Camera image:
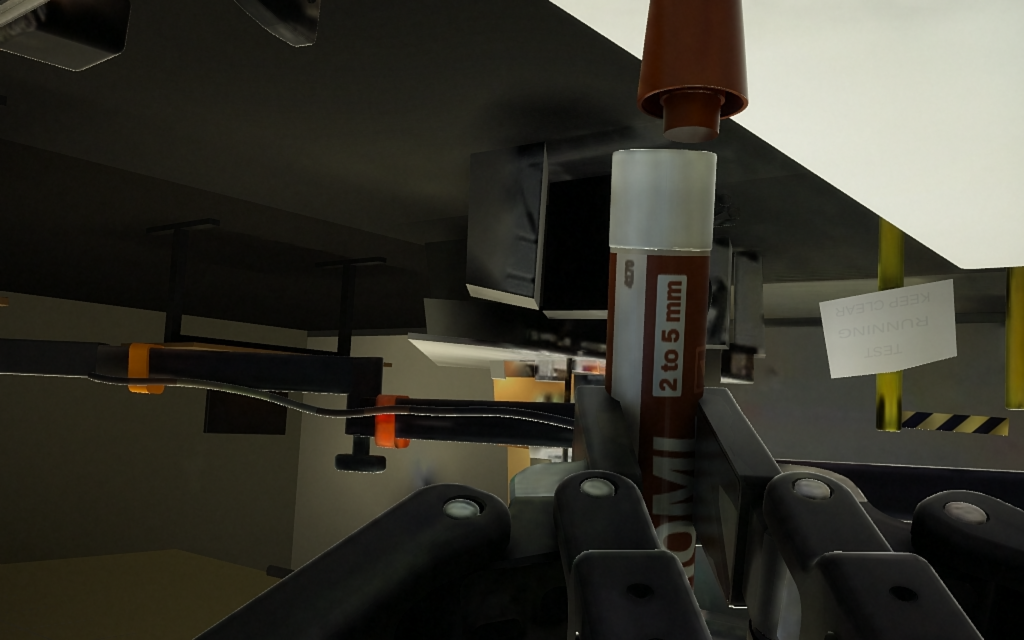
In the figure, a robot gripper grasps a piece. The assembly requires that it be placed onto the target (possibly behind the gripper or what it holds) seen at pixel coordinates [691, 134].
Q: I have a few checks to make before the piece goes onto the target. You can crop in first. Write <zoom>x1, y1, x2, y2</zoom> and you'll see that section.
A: <zoom>520, 80, 790, 350</zoom>
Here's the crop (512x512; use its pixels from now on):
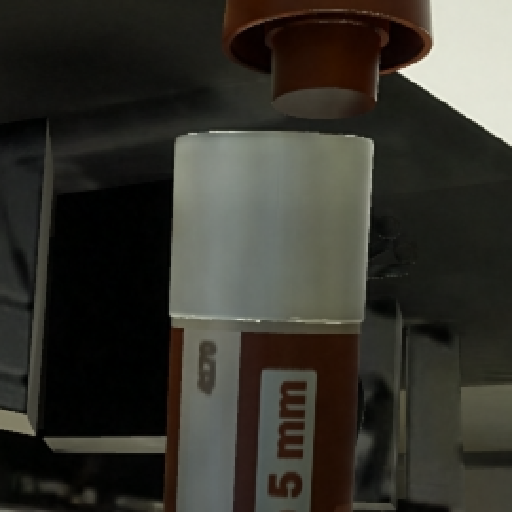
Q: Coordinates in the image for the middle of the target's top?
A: (324, 104)
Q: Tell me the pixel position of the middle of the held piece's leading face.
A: (273, 138)
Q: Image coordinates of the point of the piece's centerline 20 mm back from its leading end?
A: (263, 356)
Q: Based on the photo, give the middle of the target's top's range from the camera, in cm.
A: 16.4 cm
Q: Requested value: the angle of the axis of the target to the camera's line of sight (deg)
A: 73
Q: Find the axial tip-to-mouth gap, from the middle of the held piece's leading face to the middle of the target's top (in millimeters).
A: 2.1
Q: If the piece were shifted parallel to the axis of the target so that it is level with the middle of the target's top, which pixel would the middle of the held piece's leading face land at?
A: (274, 115)
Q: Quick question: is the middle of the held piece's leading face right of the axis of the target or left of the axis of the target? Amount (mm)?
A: 4.4 mm left
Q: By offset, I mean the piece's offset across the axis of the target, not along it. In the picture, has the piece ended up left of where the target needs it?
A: Yes
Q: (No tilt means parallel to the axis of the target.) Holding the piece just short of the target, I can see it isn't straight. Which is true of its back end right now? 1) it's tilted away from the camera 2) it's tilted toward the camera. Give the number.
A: 1
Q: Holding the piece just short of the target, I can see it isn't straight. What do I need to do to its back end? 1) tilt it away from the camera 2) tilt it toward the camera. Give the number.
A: 2
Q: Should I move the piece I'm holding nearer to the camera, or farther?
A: I should move it nearer.
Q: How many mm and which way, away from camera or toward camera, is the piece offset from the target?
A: 3.6 mm away from the camera.
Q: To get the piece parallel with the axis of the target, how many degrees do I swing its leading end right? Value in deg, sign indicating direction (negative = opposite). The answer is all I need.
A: -1
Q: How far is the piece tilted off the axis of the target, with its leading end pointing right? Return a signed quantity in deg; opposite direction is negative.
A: 1
